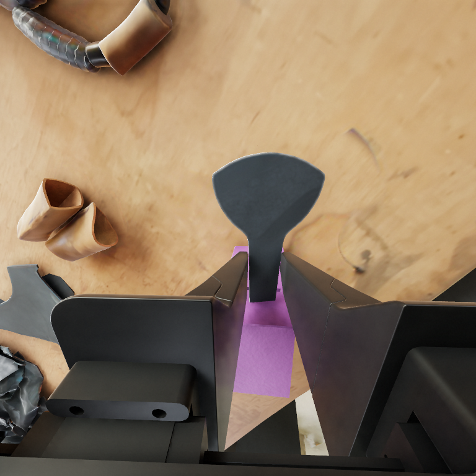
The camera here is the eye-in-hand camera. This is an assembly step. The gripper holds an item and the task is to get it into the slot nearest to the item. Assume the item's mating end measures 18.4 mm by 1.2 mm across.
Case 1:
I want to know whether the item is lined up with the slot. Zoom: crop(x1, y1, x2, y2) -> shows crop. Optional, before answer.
crop(120, 140, 330, 350)
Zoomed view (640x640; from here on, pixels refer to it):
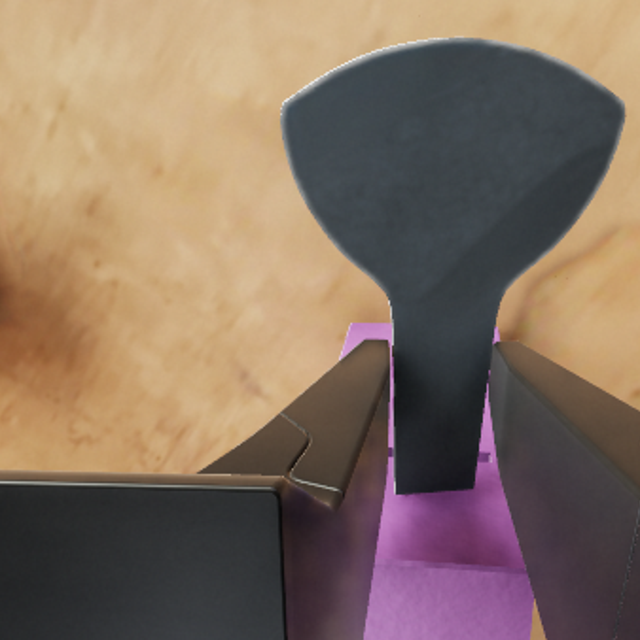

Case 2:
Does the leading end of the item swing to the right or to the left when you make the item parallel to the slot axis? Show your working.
Leading end at (433, 490)
50 mm back along its center line: (450, 207)
If it were straight, that would be at (439, 208)
The difference has a component of 11.7 px to the right
At about 6.97 px/mm, that's 11.7 / 6.97 = 1.7 mm
Its tail end leans asin(1.7 / 50) = 2° that way, so its leading end points to the left
Final answer: Right

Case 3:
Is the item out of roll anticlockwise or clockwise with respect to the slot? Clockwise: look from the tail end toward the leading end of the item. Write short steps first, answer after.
Across its leading end, its midline runs from (394, 492) to (473, 487)
Matched to the slot, that would run from (393, 487) to (474, 493)
So it's rolled about 13° anticlockwise
Final answer: Anticlockwise

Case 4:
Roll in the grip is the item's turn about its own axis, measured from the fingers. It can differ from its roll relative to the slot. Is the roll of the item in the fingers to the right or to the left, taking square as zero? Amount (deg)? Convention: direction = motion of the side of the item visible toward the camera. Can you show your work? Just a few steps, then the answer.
Across its leading end, its midline runs from (394, 492) to (473, 487)
Square in the fingers, that would run from (393, 489) to (474, 491)
So it's rolled about 8° to the right
Final answer: Right, 8°

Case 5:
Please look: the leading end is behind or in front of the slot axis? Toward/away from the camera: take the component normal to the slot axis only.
In front
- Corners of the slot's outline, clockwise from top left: (382, 447), (490, 452), (491, 462), (380, 456)
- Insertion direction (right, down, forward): [0.03, 0.92, 0.38]
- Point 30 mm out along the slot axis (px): (438, 308)
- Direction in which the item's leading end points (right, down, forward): [-0.01, 0.93, 0.37]

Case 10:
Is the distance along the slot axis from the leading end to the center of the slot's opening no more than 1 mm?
Yes
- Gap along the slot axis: 0.7 mm
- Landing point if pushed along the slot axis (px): (433, 493)
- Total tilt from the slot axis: 2°
